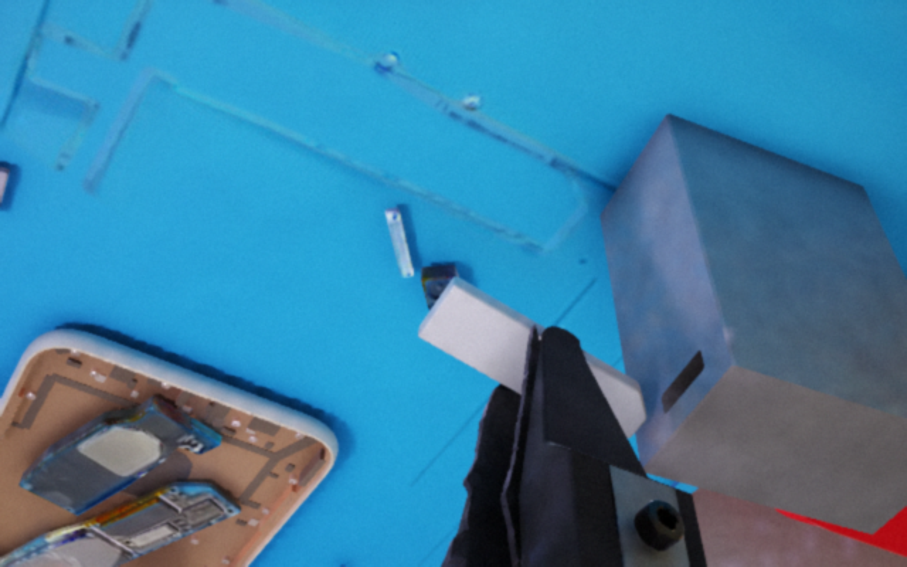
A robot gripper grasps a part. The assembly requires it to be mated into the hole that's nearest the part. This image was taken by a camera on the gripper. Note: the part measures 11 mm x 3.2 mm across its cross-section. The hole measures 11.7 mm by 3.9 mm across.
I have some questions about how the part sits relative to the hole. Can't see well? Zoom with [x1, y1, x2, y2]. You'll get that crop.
[400, 217, 750, 567]
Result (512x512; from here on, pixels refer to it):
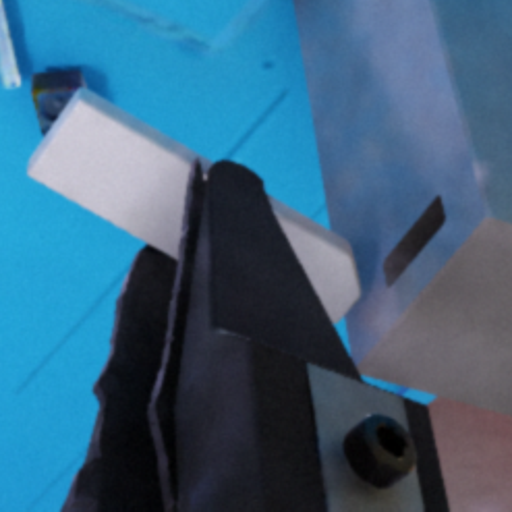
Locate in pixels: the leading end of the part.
[351, 299]
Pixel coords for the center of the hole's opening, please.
[413, 242]
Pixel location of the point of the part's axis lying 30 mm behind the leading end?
[118, 165]
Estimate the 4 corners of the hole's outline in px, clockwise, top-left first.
[439, 192], [446, 220], [387, 290], [382, 262]
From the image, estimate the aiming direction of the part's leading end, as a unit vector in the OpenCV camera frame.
[0.85, 0.49, 0.18]
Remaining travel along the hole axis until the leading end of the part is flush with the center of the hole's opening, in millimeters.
1.5 mm
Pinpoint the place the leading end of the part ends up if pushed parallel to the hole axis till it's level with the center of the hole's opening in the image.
[363, 303]
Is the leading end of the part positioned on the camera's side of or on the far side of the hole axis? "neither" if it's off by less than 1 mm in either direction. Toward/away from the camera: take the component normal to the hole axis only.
far side
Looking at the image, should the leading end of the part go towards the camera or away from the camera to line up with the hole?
towards
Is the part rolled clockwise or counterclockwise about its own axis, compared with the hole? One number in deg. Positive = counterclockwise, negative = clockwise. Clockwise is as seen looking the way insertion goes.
13
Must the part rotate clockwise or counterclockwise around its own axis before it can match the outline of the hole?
clockwise
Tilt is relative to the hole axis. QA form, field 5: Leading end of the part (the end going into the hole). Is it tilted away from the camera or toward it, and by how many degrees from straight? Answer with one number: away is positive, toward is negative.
-4°
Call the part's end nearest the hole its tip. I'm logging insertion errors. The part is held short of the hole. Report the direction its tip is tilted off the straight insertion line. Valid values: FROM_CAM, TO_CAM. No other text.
TO_CAM
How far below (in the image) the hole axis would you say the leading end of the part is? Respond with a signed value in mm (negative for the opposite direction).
7.8
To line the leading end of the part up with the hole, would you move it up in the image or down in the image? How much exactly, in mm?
up, 7.8 mm
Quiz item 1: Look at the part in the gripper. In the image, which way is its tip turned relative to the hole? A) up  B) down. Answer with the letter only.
B
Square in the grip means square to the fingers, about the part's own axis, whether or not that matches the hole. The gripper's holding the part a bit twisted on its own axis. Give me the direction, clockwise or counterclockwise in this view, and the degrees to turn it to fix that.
Clockwise, 12°
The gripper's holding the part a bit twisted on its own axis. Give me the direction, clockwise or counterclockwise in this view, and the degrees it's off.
Counterclockwise, 12°
